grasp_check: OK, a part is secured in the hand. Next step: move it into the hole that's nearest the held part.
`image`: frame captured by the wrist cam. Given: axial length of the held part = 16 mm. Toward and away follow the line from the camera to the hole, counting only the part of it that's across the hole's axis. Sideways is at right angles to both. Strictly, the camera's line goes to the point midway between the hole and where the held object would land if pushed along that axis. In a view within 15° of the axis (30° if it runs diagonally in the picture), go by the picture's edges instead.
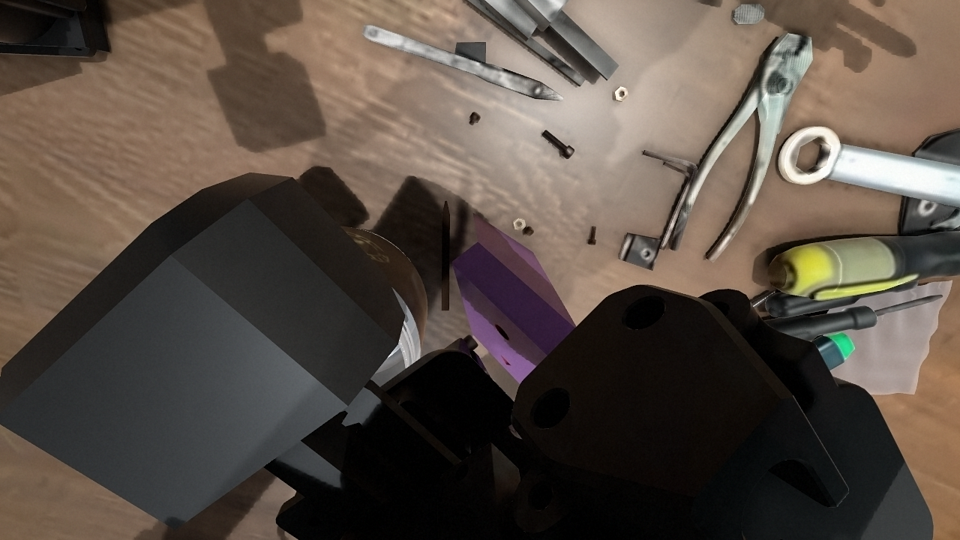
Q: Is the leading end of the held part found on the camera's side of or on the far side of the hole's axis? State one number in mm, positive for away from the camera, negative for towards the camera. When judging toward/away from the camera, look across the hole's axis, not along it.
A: -2.6
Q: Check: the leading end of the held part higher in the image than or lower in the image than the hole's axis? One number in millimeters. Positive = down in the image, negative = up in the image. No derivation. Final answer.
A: -5.6
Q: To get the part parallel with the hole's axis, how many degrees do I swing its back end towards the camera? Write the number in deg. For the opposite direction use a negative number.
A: 12
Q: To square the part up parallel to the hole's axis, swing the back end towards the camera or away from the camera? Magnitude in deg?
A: 12° towards
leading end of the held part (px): [474, 339]
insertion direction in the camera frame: [0.75, -0.60, 0.28]
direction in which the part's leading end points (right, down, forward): [0.77, -0.64, 0.07]
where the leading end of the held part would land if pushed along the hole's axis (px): [494, 321]
